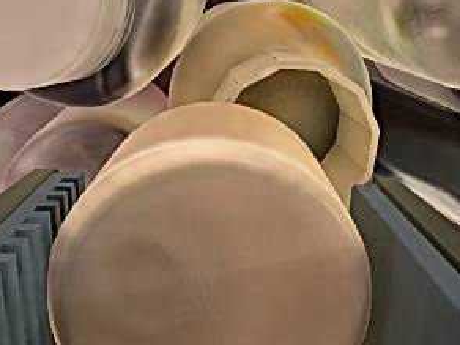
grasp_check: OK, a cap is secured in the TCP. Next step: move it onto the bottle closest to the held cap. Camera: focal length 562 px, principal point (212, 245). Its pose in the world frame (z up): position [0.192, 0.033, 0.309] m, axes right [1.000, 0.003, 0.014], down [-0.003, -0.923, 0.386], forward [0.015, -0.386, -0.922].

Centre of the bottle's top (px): (293, 149)
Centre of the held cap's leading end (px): (213, 221)
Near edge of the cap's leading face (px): (174, 107)
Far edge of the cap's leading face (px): (247, 319)
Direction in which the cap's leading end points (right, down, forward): [0.00, -0.37, 0.93]
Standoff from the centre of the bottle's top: 21 mm
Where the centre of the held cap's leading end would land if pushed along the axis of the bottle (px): (211, 185)

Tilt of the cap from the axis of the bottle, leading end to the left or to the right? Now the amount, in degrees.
Right, 1°

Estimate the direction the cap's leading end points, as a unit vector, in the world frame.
[0.02, -0.02, -1.00]

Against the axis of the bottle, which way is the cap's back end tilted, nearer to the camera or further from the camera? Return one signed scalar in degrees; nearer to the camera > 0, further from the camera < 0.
1

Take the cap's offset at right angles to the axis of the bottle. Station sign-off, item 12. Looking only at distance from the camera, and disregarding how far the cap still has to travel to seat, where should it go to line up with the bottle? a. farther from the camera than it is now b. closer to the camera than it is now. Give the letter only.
b

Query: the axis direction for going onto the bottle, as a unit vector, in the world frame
[0.00, 0.00, -1.00]

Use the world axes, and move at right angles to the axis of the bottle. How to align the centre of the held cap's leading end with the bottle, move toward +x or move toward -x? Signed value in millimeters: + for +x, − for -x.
16

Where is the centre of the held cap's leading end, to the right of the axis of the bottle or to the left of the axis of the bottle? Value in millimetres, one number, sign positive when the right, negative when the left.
-18

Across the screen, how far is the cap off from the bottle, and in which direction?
18 mm to the left
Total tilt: 2°
